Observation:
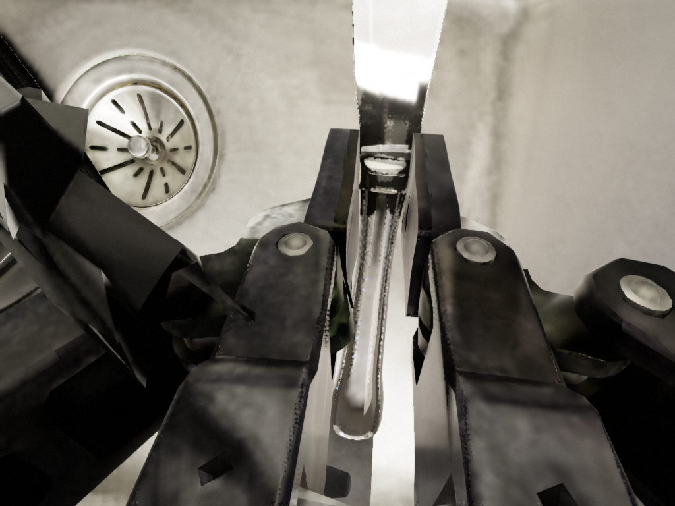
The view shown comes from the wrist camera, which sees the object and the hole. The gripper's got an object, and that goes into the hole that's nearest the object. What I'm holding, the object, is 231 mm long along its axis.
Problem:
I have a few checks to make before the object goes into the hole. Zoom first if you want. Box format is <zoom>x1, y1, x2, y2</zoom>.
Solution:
<zoom>220, 246, 480, 506</zoom>
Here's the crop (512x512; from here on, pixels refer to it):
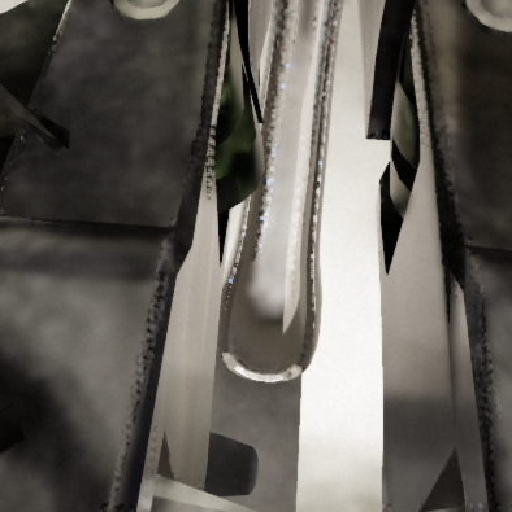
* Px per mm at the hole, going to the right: 4.7

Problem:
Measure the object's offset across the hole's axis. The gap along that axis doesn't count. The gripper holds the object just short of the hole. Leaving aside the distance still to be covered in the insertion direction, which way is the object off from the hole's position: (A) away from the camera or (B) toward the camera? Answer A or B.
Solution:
A

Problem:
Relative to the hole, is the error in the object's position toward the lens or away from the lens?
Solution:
Away from the lens

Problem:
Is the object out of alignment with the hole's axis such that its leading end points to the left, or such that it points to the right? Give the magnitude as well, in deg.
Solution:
0 degrees

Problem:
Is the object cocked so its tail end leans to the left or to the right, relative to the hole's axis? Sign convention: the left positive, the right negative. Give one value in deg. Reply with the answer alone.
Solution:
0
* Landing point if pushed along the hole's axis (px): (254, 420)
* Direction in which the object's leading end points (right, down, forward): [-0.05, 0.83, 0.55]
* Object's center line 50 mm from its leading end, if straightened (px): (284, 197)
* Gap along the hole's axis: 20 mm

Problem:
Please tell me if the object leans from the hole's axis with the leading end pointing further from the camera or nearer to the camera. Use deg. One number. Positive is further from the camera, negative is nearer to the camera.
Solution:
1
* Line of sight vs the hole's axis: 26 degrees
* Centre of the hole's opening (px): (201, 462)
